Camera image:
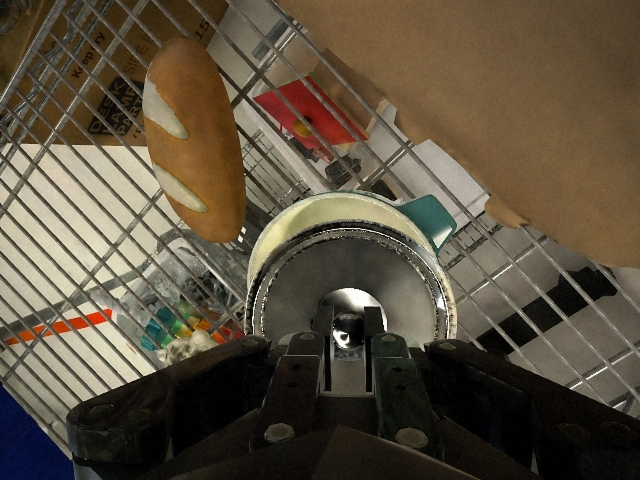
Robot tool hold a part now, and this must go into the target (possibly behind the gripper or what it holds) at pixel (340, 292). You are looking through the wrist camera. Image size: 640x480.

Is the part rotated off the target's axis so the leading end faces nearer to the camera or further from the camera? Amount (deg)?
further, 6 degrees
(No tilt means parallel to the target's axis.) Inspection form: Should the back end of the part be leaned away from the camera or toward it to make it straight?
The back end should be leaned 6° away from the camera.
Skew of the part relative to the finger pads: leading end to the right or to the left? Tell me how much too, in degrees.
left, 1 degree
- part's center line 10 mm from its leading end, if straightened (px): [345, 331]
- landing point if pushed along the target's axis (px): [361, 282]
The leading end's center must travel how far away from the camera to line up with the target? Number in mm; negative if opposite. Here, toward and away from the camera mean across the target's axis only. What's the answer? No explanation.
11.2
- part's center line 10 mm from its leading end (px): [348, 330]
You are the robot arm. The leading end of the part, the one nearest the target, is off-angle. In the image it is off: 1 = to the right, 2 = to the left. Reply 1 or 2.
2
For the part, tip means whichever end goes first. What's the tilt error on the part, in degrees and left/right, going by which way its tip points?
7° left
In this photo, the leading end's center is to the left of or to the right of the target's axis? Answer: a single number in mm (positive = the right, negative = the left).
9.9
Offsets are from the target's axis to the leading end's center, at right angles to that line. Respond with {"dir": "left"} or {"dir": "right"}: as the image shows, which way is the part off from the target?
{"dir": "right"}
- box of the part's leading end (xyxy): [259, 232, 440, 404]
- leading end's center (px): [348, 321]
